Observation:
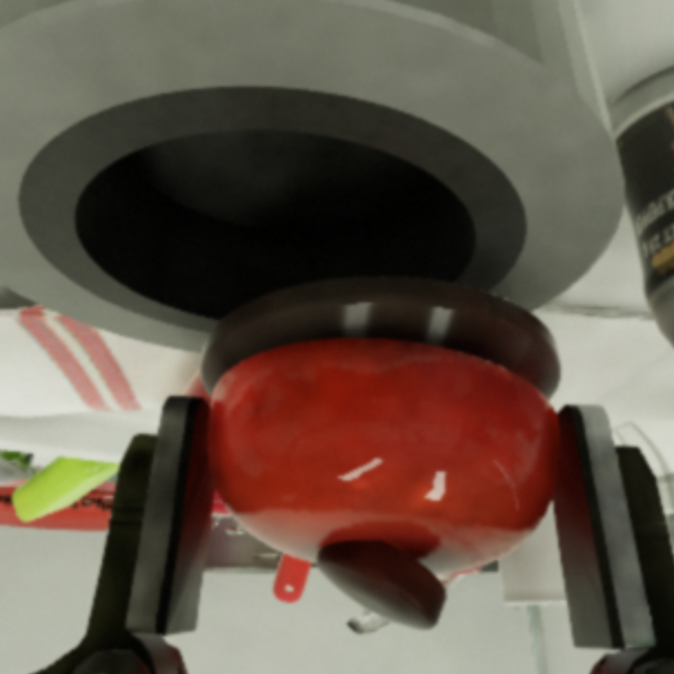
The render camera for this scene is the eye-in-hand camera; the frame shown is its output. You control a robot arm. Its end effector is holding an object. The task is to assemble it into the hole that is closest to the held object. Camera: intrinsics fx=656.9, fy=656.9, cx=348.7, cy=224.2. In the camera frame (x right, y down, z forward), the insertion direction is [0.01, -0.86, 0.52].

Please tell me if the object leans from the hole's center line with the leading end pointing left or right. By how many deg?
1° right
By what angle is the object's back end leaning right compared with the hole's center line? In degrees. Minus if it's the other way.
-1
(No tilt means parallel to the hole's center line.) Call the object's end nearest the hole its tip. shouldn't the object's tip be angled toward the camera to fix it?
yes
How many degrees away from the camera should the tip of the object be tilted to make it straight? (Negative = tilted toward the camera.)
-6°
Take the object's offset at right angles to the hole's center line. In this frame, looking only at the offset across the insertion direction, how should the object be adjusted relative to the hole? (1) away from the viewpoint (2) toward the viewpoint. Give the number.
2
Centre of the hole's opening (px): (279, 253)
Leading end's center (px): (378, 368)
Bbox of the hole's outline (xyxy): [74, 130, 476, 327]
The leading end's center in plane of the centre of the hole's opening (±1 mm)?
No
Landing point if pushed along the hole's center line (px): (377, 299)
